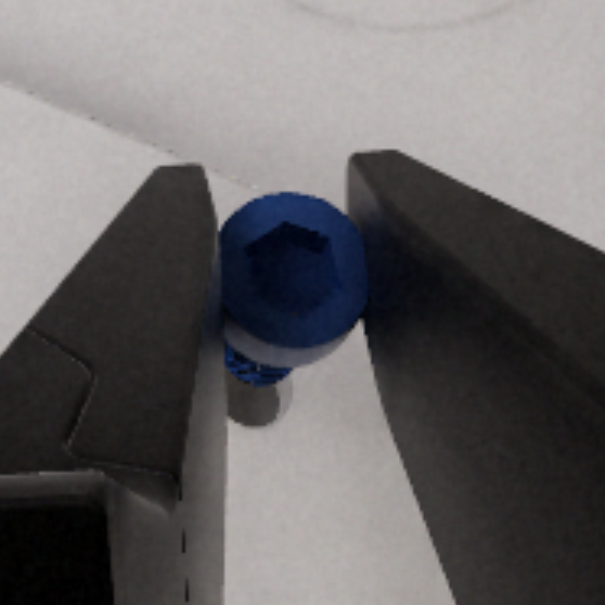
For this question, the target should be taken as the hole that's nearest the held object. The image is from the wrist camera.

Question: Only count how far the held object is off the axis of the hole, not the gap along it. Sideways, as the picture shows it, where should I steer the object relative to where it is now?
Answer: Further right
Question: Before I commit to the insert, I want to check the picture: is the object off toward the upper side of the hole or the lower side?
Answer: It's off toward the upper side in the picture.
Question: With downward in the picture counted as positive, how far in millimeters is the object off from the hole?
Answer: -1.0 mm
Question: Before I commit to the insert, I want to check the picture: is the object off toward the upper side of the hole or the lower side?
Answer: It's off toward the upper side in the picture.
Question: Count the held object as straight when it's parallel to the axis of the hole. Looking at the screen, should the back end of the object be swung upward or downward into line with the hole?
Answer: downward
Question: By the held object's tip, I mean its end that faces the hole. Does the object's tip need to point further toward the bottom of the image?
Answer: No
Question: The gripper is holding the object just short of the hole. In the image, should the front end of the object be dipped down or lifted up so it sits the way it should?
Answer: up
